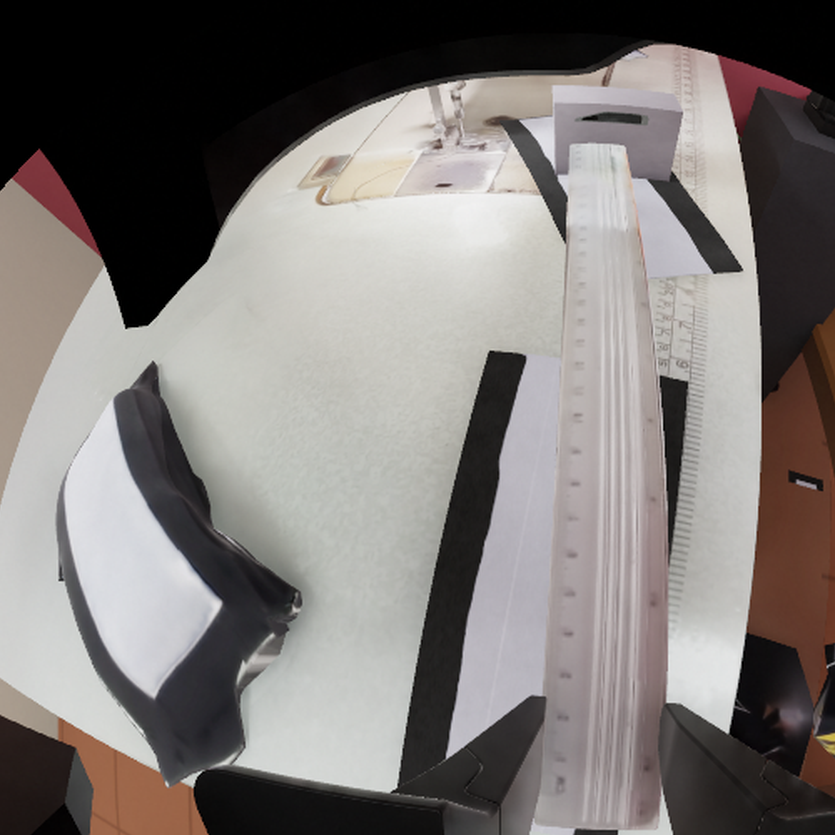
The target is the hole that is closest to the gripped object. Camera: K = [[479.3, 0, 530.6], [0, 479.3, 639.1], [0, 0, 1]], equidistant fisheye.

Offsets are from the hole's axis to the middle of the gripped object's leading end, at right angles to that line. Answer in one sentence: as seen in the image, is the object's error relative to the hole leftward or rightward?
Its error is leftward.

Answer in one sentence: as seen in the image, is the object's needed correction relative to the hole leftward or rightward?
Its needed correction is rightward.

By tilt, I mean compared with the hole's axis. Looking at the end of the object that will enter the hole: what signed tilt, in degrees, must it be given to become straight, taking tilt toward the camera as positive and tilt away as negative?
7°

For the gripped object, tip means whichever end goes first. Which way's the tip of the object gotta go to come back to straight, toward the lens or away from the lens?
Toward

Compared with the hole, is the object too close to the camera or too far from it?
Too far

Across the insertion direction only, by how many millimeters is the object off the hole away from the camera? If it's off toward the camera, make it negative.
+3.1 mm

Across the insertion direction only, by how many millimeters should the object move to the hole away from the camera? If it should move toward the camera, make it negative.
-3.1 mm
